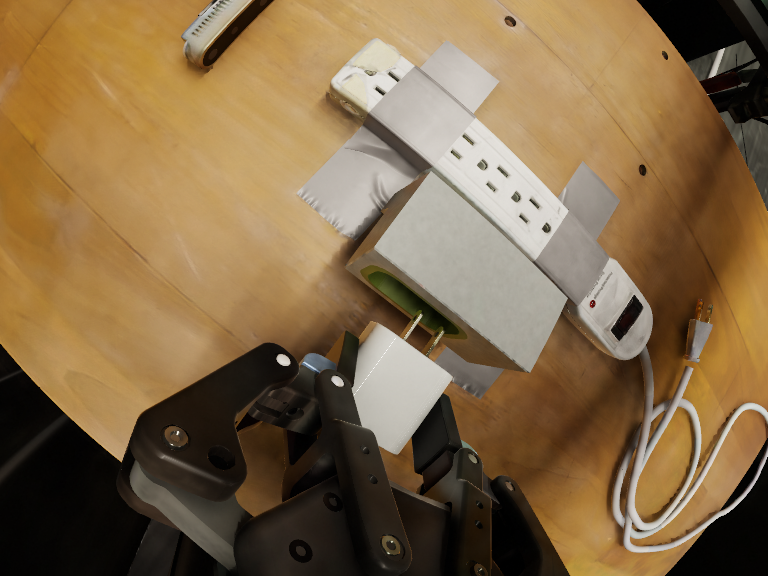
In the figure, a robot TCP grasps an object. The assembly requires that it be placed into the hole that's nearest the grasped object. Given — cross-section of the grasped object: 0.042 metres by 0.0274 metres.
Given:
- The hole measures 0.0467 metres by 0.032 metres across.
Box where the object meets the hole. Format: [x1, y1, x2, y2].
[300, 200, 550, 450]
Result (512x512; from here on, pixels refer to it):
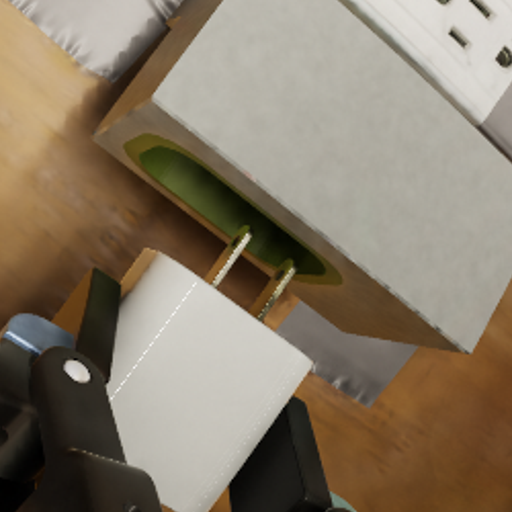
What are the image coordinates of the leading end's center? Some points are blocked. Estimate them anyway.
(271, 244)
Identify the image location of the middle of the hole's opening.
(230, 214)
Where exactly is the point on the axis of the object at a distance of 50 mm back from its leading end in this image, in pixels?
(137, 434)
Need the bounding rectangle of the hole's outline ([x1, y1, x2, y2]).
[138, 146, 325, 275]
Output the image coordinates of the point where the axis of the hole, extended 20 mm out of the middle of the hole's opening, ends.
(180, 289)
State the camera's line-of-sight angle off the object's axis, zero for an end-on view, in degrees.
81 deg
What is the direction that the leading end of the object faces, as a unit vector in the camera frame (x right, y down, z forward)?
[0.58, -0.80, 0.16]
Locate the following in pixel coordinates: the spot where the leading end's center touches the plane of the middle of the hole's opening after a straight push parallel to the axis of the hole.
(274, 240)
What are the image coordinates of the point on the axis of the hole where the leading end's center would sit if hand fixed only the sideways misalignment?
(228, 218)
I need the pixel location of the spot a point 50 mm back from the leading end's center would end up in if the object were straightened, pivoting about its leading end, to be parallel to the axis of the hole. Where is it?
(141, 439)
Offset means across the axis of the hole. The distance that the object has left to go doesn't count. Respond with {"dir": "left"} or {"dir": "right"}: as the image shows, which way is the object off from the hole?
{"dir": "right"}
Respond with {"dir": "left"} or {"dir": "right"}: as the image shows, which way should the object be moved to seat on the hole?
{"dir": "left"}
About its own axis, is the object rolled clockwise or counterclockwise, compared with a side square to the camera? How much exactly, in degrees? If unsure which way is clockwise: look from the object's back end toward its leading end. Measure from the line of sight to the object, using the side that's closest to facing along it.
clockwise, 20 deg
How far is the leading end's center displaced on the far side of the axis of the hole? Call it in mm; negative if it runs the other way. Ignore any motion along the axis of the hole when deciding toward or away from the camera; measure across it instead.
-2.1
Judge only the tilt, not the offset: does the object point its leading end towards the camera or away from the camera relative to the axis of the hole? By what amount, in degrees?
towards, 5 deg
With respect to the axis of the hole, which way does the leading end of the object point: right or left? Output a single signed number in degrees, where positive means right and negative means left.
1
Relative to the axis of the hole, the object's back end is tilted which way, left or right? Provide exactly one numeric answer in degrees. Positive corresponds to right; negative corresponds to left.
-1
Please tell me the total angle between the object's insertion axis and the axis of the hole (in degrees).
5 deg
